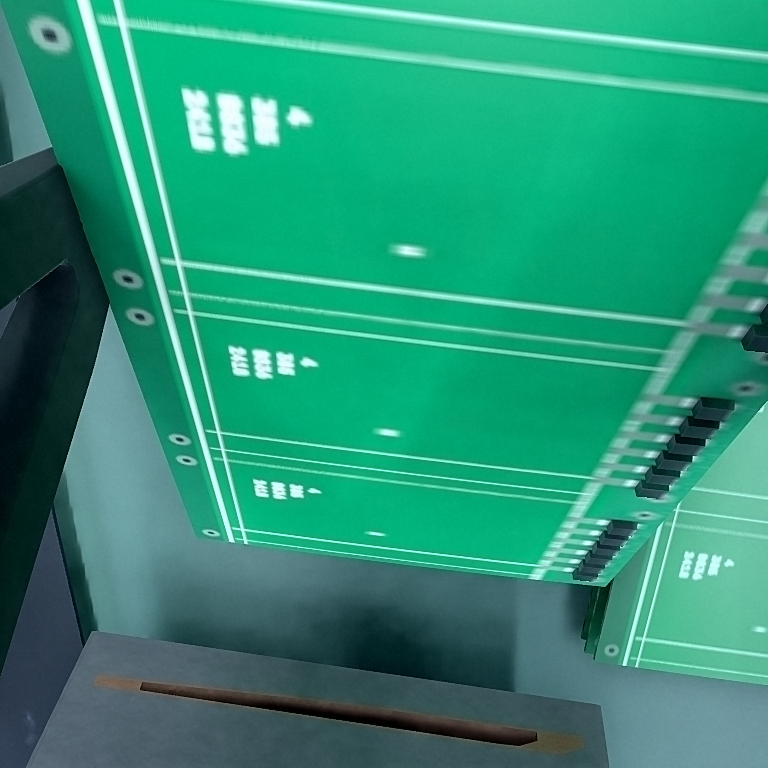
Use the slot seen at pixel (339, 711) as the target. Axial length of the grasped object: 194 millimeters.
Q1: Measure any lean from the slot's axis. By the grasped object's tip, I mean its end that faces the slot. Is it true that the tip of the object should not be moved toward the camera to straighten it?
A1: No
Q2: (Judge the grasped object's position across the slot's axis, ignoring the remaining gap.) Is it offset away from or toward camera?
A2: Away
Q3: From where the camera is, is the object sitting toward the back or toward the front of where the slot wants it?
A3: back
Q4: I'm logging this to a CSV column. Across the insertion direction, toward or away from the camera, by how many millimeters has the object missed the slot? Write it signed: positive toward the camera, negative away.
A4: -13
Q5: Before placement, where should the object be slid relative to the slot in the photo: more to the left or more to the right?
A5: It should be slid more to the left.
